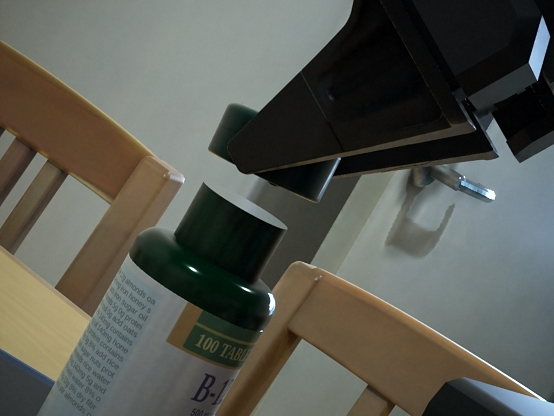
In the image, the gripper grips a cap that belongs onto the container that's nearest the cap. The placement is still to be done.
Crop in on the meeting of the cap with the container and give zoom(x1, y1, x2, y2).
zoom(180, 100, 390, 310)
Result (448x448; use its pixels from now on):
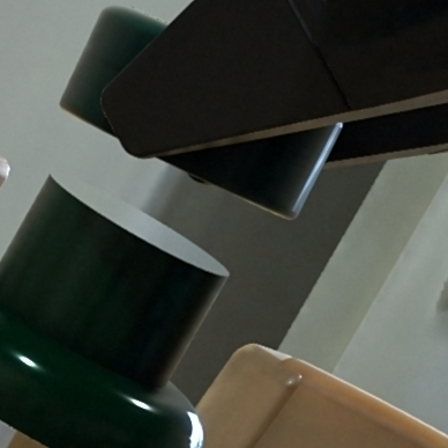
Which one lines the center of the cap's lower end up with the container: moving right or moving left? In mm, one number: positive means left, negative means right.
0.3
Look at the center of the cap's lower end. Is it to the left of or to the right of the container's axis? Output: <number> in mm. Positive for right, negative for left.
0.3
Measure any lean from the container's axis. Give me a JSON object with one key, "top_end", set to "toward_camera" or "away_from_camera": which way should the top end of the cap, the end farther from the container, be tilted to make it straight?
{"top_end": "toward_camera"}
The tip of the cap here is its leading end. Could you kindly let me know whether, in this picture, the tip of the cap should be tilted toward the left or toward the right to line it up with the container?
The tip should be tilted toward the left.
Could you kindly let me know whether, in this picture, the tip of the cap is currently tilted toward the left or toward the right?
The tip is tilted toward the right.
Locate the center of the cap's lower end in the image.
x=175, y=164
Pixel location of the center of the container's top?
x=140, y=223
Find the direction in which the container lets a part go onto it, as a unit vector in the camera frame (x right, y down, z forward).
[-0.50, 0.86, 0.11]
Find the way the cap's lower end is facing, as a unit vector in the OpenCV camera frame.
[-0.44, 0.90, 0.03]
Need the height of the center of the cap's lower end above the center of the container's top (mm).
10.4 mm
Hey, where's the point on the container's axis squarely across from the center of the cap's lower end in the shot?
x=174, y=163
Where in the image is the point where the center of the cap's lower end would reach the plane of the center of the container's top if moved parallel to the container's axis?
x=141, y=224
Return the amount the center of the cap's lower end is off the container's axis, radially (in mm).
0.5 mm
